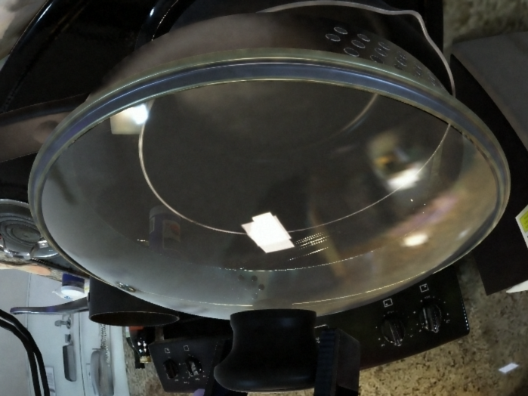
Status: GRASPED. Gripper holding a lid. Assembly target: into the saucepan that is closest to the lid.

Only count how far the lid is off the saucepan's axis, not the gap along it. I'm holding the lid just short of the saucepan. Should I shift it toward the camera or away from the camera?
I should shift it away from the camera.
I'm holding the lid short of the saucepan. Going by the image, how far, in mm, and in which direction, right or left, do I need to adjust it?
29.9 mm, right
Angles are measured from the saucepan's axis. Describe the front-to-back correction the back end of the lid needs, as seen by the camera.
Leaning away from the camera
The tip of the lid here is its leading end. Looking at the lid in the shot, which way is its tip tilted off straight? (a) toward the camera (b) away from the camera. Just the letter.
b
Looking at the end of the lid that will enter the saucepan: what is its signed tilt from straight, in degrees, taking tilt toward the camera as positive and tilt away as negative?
-1.9°
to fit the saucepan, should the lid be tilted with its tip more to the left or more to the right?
left
